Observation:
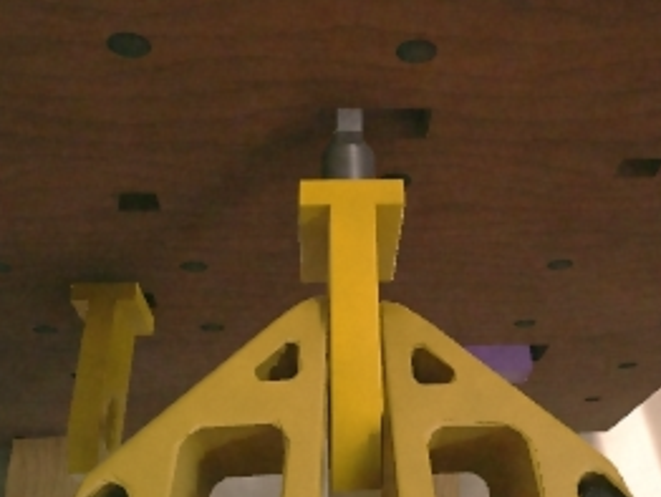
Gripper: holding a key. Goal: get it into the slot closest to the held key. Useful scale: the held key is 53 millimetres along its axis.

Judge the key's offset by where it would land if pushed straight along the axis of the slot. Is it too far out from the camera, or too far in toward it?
Too far in toward the camera, 3.3 mm.
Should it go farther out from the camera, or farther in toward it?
Farther out from the camera, 3.3 mm.
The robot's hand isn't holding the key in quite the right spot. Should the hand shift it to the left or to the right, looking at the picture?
It should shift it to the right.
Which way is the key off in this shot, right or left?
It's off to the left.
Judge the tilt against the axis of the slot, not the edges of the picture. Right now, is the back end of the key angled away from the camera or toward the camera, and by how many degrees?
Toward the camera, 4 degrees
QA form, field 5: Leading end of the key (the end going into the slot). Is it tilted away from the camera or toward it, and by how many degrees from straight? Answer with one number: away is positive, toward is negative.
4°
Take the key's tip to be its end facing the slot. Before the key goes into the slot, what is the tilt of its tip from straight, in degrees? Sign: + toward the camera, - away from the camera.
-4°
